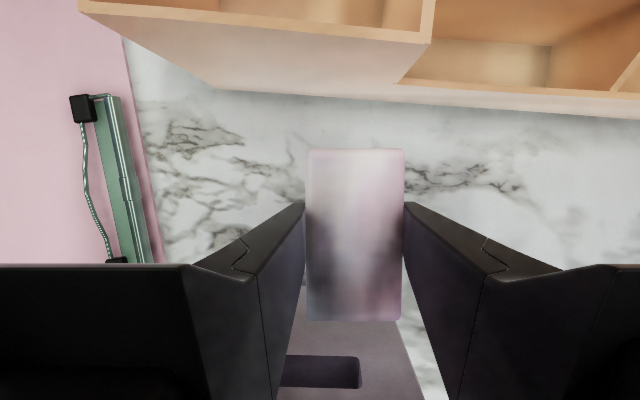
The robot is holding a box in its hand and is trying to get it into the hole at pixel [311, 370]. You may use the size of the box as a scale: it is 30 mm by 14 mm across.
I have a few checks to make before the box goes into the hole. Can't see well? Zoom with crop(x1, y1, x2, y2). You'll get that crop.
crop(230, 40, 590, 400)
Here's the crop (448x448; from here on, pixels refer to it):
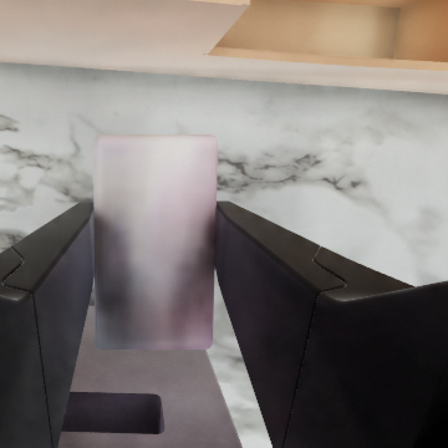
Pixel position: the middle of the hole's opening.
x=101, y=411
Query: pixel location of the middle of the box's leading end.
x=151, y=340
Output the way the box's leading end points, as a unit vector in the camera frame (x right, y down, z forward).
[0.00, 0.99, 0.10]
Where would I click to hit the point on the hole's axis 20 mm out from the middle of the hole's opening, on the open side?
x=101, y=339
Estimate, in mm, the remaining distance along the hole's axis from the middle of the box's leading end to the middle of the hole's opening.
18.4 mm
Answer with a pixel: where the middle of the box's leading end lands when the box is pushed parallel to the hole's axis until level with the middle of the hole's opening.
x=150, y=404
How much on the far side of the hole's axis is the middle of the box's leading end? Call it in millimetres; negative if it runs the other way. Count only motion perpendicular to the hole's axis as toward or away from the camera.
3.6
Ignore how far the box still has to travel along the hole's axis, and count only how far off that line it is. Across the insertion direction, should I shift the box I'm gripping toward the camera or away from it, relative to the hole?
I should shift it toward the camera.
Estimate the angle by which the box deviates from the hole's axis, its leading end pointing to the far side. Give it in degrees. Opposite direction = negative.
-2
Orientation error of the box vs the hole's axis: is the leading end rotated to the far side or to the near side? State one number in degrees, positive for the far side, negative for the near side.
-2
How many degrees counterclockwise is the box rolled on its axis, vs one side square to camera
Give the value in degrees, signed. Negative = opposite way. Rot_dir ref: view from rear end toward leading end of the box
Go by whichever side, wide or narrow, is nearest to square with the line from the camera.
6
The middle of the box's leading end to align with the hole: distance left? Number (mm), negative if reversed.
13.3
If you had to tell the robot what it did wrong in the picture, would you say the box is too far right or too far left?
I'd say it's too far right.
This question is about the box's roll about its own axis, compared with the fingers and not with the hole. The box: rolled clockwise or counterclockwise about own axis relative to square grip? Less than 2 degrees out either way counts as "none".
Counterclockwise
